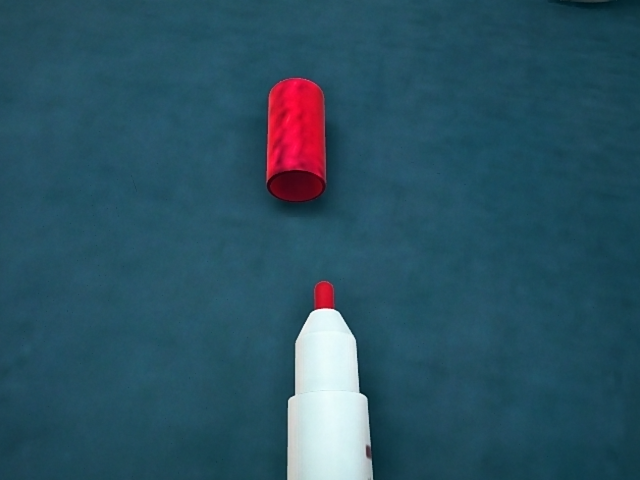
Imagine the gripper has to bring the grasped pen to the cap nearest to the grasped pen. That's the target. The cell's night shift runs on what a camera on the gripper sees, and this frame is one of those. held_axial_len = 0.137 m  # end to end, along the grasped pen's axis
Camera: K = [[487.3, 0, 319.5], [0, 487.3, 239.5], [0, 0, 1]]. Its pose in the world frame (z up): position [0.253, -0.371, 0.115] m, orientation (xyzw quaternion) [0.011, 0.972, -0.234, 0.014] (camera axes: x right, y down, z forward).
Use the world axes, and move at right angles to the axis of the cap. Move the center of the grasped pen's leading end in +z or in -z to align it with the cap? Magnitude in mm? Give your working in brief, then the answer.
Move right ≈ -6.1 mm, along [-1.00, -0.01, -0.05]
Move away from the camera ≈ 12.2 mm, along [0.05, 0.00, -1.00]
z: -6.1 × -0.05 + 12.2 × -1.0 = -11.9 mm
Answer: -z, 11.9 mm
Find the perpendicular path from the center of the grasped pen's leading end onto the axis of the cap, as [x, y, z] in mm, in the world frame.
[6.7, 0.0, -11.9]
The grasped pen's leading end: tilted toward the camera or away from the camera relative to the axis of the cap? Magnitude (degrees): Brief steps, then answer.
Leading end at [323, 283]
30 mm back along its center line: [328, 434]
If it were straight, that would be at [327, 436]
The difference has a component of 1.5 px toward the camera
At about 0.55 px/mm, that's 1.5 / 0.55 = 2.7 mm
Its back end leans asin(2.7 / 30) = 5° that way, so its leading end points away from the camera
Answer: Away, 5 degrees
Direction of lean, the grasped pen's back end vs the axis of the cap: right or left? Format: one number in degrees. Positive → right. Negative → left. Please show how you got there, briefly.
Leading end at [323, 283]
30 mm back along its center line: [328, 434]
If it were straight, that would be at [327, 436]
The difference has a component of 0.6 px right
At about 5.56 px/mm, that's 0.6 / 5.56 = 0.1 mm
Its back end leans asin(0.1 / 30) = 0° that way
Answer: 0
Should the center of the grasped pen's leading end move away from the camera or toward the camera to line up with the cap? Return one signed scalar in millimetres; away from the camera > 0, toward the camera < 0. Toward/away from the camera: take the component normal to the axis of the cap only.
+12.2
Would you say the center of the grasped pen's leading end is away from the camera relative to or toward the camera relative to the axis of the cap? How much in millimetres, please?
Toward, 12.2 mm
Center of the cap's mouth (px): [296, 187]
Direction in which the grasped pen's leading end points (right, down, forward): [-0.03, -0.85, 0.53]
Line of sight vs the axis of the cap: 57 degrees
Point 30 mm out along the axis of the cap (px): [296, 295]
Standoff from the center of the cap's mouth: 31.8 mm
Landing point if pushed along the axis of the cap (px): [320, 159]
